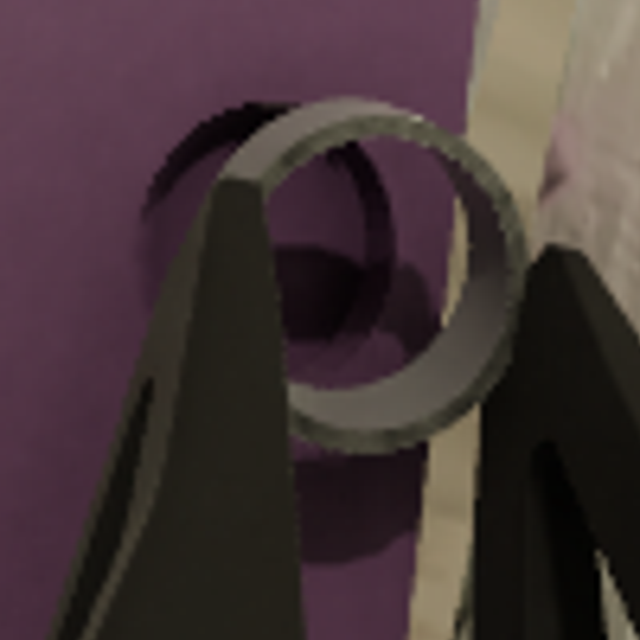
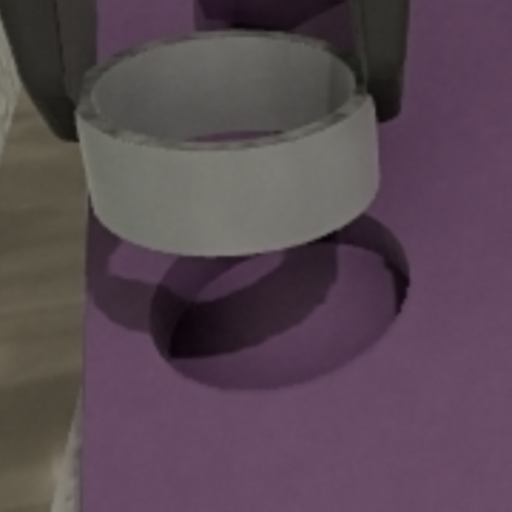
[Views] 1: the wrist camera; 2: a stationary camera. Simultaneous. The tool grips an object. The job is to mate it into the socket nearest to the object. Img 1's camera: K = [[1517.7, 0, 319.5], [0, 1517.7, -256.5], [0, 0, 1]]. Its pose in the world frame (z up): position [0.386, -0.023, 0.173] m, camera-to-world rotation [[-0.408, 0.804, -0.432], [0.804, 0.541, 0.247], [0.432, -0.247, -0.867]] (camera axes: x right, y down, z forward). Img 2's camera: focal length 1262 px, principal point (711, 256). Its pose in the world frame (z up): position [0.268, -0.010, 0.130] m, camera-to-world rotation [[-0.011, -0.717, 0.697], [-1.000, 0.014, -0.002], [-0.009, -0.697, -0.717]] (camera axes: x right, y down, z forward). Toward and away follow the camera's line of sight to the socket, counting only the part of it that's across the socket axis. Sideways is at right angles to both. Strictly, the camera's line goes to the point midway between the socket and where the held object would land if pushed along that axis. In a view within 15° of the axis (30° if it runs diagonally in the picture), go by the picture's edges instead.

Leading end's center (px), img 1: (343, 252)
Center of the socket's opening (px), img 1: (271, 245)
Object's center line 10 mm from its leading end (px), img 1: (374, 278)
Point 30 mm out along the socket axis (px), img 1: (418, 260)
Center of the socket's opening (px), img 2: (281, 290)
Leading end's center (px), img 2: (240, 183)
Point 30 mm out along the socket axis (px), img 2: (200, 73)
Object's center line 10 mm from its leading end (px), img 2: (228, 94)
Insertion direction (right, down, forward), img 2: [0.01, 0.70, 0.72]
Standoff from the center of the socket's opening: 16.1 mm
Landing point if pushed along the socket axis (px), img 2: (280, 291)
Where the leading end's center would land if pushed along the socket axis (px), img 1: (272, 245)
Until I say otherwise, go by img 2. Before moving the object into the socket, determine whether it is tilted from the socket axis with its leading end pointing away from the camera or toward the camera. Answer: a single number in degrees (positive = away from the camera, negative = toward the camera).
-10
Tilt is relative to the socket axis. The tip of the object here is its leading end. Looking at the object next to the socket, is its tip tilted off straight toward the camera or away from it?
Its tip is tilted off toward the camera.
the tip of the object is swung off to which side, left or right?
left
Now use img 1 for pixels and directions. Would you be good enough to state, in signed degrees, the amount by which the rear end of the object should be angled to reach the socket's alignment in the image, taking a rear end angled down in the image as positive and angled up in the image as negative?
-11°
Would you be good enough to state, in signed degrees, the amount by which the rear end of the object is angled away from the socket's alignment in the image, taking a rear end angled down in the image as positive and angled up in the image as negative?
+11°
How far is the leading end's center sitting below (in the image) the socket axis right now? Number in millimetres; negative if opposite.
0.0
